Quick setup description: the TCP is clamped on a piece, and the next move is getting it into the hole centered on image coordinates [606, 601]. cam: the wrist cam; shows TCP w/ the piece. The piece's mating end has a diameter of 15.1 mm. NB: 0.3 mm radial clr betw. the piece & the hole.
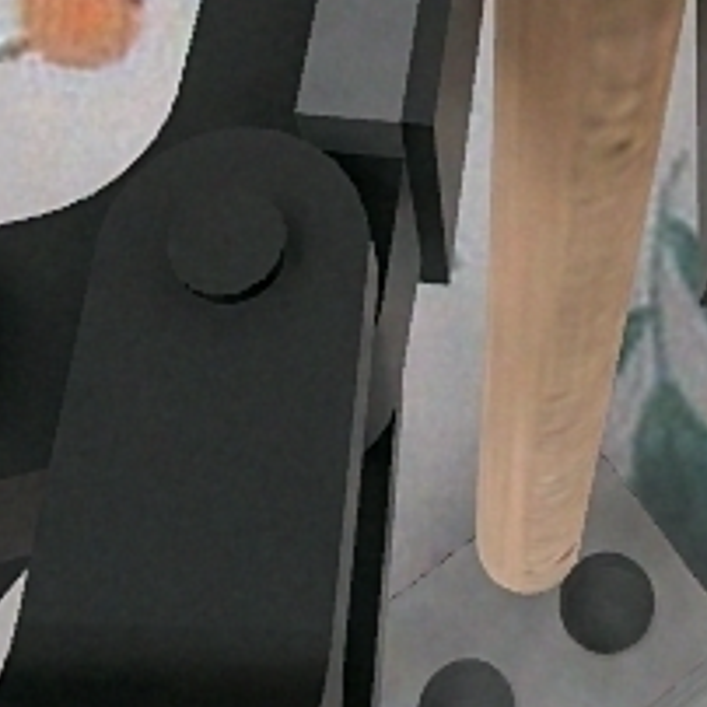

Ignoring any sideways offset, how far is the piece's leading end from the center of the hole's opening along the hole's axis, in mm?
Hard to tell when looking along the axis: about 28 to 53 mm. A look from the side would help.
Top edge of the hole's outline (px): (604, 550)
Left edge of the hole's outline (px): (558, 602)
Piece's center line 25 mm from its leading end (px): (534, 476)
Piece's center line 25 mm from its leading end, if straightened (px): (512, 490)
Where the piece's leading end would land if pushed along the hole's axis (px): (544, 593)
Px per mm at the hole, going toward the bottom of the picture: 6.6

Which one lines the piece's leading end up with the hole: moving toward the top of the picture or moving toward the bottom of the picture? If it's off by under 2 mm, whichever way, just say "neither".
neither

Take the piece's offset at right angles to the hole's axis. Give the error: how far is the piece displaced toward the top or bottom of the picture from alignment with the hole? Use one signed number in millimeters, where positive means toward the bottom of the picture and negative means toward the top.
-1 mm
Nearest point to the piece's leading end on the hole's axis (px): (597, 550)
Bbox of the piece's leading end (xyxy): [477, 490, 579, 595]

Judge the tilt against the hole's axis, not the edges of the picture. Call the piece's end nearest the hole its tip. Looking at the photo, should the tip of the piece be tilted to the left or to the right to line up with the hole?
To the right.

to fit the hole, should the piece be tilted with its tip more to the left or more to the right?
right

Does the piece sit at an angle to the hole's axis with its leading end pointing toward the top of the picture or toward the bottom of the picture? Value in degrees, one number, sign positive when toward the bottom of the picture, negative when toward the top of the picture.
+4

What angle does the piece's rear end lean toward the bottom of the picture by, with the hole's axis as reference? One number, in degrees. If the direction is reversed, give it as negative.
-4
